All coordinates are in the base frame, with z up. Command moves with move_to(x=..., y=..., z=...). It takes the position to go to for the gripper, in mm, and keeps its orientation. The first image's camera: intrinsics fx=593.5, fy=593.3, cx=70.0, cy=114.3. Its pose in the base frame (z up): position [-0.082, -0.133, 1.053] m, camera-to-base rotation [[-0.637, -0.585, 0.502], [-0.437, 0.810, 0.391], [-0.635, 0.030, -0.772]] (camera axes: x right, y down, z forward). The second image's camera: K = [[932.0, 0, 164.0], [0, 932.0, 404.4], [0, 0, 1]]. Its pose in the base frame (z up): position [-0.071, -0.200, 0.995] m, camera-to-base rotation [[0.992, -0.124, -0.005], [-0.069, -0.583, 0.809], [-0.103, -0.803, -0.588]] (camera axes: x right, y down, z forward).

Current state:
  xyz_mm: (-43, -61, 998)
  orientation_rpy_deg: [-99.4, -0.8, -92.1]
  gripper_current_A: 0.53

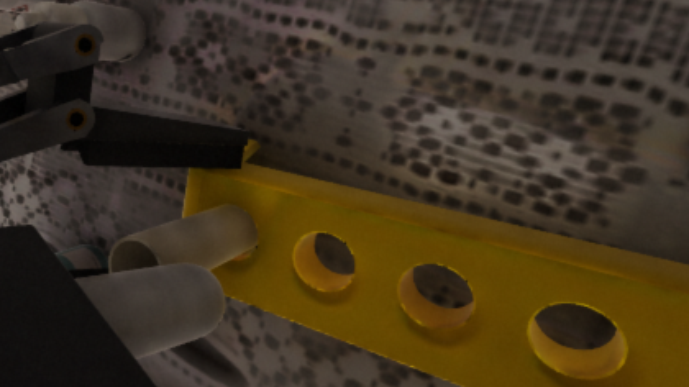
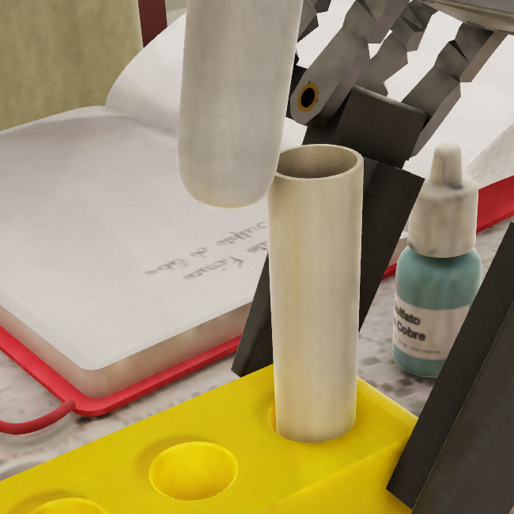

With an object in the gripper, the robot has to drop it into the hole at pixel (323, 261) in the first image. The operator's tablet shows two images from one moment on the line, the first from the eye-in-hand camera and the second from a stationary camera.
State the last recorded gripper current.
0.53 A
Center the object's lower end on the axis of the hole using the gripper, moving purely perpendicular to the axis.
move_to(x=-53, y=-65, z=998)
